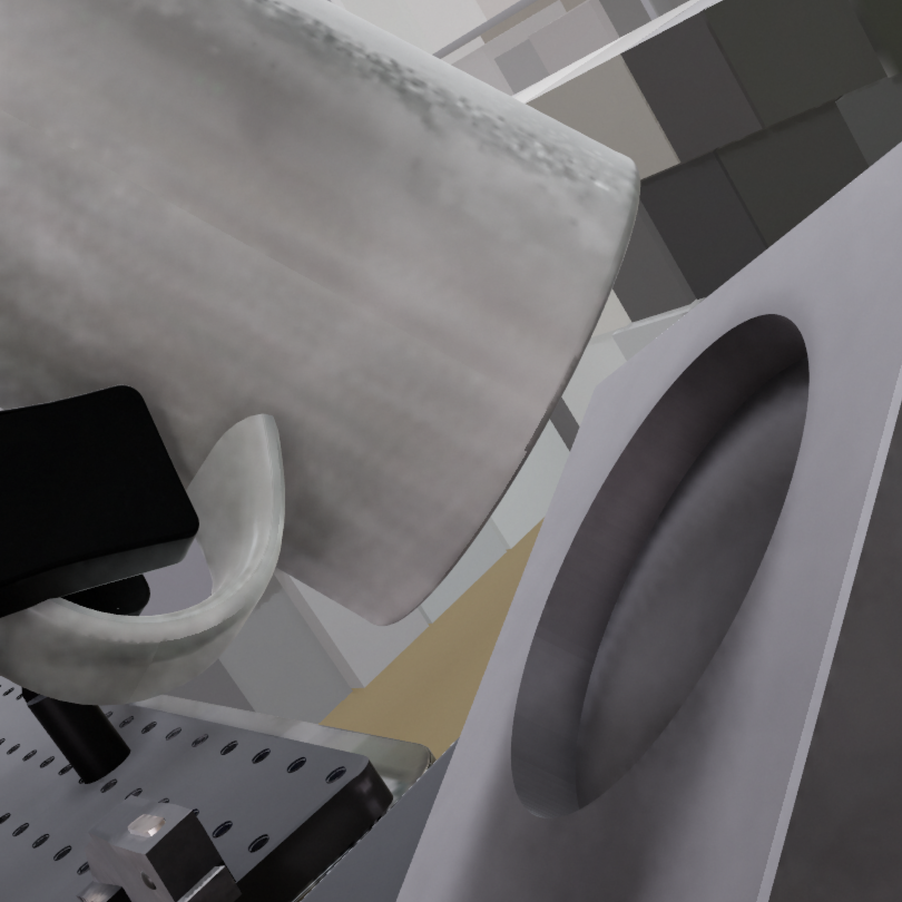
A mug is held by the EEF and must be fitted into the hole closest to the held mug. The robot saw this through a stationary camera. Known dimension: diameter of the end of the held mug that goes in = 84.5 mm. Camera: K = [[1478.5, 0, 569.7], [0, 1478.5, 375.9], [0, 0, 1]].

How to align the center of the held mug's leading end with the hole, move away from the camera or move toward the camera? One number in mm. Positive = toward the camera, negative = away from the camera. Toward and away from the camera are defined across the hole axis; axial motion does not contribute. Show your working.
Leading end at [504, 390], hole at [648, 554]
Gap along the axis ≈ 32.1 mm
Pushed straight in, it lands at [672, 481]
Its miss has a component of 12.8 px away from the camera
Scale that way ≈ 1.92 px/mm
Offset = 12.8 / 1.92 = 6.7 mm
Answer: 6.7
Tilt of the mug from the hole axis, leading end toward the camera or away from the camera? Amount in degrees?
0 degrees
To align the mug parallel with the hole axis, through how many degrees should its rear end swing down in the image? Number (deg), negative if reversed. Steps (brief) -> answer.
Leading end at [504, 390]
50 mm back along its center line: [224, 236]
If it were straight, that would be at [222, 239]
The difference has a component of 3.1 px up in the image
At about 6.5 px/mm, that's 3.1 / 6.5 = 0.5 mm
Its rear end leans asin(0.5 / 50) = 1° that way, so its leading end points down in the image
Answer: 1
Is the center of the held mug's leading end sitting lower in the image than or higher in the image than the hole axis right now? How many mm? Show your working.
Leading end at [504, 390], hole at [648, 554]
Gap along the axis ≈ 32.1 mm
Pushed straight in, it lands at [672, 481]
Its miss has a component of 76.5 px up in the image
Scale that way ≈ 6.14 px/mm
Offset = 76.5 / 6.14 = 12.5 mm
Answer: Higher, 12.5 mm
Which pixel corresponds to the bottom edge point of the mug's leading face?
[377, 624]
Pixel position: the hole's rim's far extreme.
[585, 515]
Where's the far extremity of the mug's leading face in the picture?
[467, 377]
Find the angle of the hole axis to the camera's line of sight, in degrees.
72 degrees
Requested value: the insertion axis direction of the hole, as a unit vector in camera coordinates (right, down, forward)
[0.86, 0.47, 0.22]
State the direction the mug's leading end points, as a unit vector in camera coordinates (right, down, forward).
[0.85, 0.48, 0.21]
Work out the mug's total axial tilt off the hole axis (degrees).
1 degree
